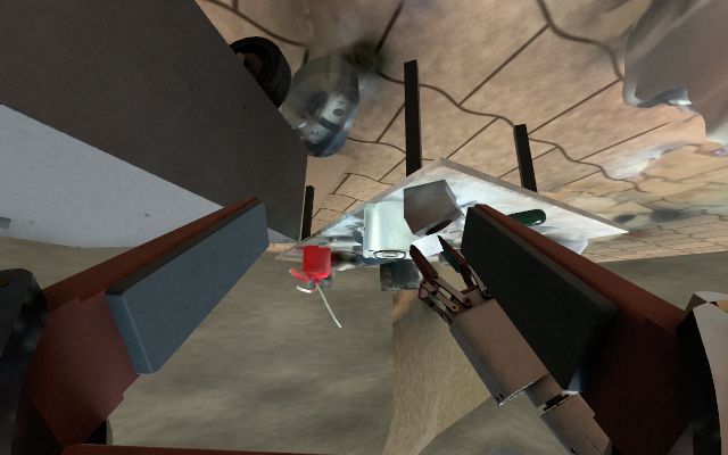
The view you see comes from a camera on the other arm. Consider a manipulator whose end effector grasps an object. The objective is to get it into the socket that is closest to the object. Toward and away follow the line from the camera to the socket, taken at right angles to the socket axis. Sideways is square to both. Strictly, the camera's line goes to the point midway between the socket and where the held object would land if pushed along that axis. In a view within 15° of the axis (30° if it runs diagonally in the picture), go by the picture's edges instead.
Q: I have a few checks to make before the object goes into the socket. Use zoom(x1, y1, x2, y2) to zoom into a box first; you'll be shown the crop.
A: zoom(360, 160, 480, 280)
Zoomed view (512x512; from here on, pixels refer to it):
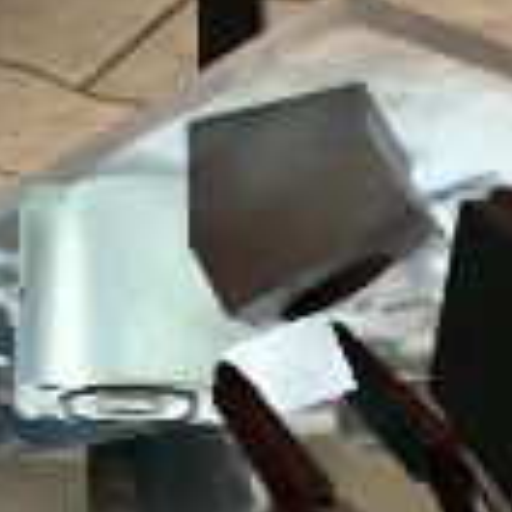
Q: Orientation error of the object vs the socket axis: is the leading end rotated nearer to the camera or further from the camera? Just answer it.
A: Nearer
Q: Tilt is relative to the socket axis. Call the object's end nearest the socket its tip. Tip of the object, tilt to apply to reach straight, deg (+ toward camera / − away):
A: -9.0°
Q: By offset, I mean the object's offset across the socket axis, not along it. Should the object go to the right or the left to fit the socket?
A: It should go to the right.
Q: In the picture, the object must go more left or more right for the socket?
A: More right
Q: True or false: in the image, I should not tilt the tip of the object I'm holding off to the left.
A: False
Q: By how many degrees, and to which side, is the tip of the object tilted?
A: 6.4° to the right
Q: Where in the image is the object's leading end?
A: (274, 333)
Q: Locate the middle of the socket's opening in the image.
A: (335, 289)
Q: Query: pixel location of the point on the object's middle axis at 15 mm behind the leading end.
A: (290, 373)
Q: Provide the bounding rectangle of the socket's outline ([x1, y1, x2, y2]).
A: [282, 256, 391, 320]
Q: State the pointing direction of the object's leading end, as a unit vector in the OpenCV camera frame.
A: [-0.34, -0.92, 0.19]
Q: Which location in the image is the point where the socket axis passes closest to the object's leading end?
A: (341, 299)
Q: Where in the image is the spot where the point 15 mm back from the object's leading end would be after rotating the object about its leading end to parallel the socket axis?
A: (294, 370)
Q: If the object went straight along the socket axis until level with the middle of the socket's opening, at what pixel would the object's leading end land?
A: (268, 323)
